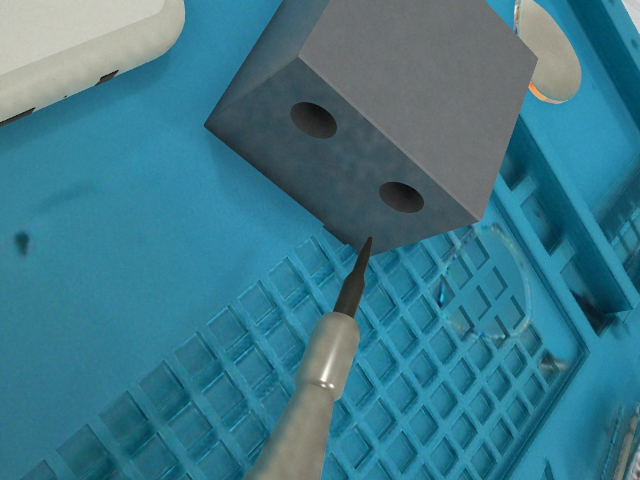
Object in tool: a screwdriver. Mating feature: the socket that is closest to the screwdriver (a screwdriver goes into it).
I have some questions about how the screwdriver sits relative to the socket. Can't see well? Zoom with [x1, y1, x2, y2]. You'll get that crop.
[260, 160, 490, 390]
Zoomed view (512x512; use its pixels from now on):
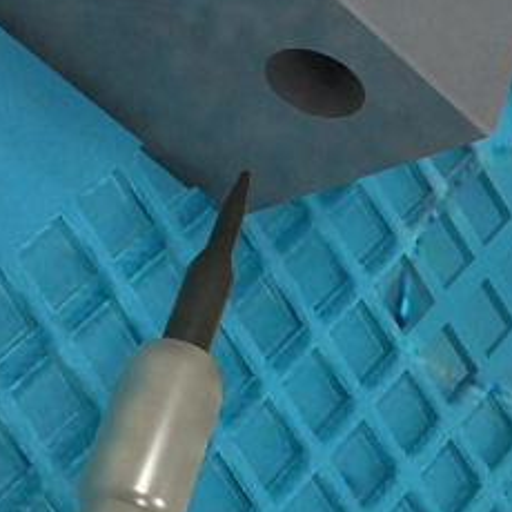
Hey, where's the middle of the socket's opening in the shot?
[314, 83]
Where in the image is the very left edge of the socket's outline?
[265, 63]
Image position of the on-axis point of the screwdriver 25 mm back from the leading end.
[150, 445]
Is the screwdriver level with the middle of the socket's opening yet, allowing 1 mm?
no
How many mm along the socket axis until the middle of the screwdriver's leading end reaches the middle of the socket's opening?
9 mm
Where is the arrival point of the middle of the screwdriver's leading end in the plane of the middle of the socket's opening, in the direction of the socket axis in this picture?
[283, 87]
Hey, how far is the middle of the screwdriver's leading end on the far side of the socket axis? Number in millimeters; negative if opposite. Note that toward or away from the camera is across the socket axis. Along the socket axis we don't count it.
2
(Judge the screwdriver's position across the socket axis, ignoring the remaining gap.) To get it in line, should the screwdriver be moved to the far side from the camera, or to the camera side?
To the camera side, 2 mm.
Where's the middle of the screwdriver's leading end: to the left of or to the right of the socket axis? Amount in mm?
left, 2 mm
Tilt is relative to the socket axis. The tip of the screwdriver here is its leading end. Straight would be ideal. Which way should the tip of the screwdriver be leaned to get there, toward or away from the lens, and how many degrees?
Toward the lens, 5°
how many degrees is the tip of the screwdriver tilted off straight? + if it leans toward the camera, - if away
-5°
